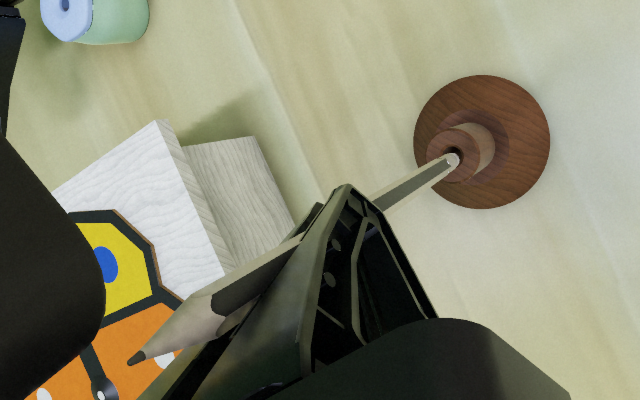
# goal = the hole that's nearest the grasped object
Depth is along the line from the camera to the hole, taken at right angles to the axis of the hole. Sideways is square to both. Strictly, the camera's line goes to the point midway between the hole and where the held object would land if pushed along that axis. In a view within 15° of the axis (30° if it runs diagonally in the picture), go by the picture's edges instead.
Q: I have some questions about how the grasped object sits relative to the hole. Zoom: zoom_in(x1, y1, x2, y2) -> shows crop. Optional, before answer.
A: zoom_in(420, 100, 520, 200)
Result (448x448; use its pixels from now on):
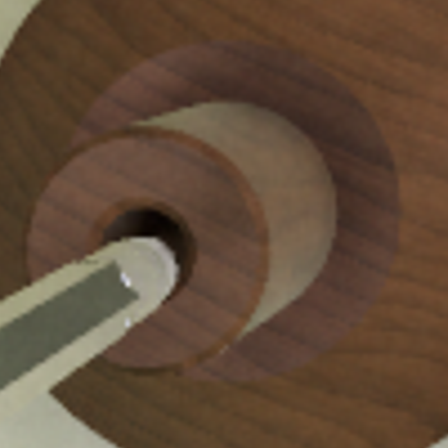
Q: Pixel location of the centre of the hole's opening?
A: [140, 252]
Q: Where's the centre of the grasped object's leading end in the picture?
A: [144, 269]
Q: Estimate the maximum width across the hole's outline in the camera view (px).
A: 100
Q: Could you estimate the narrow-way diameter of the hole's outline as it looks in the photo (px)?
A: 97
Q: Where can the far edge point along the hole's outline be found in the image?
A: [96, 274]
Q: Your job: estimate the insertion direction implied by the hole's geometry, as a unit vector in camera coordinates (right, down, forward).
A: [0.46, -0.19, 0.87]
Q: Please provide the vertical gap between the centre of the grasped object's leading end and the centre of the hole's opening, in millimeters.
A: 17.4
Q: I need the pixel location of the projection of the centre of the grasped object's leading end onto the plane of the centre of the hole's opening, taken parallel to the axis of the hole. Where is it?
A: [186, 248]
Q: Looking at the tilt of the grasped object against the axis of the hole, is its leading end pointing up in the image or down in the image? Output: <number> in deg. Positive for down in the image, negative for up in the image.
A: -1
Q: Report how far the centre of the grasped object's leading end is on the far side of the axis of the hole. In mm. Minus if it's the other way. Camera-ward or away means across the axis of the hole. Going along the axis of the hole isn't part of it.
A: -4.5
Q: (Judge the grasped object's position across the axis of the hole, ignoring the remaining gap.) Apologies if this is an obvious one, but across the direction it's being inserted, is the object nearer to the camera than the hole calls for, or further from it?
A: nearer
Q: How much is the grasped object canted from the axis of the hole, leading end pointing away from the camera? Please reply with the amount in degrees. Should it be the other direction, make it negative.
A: +1
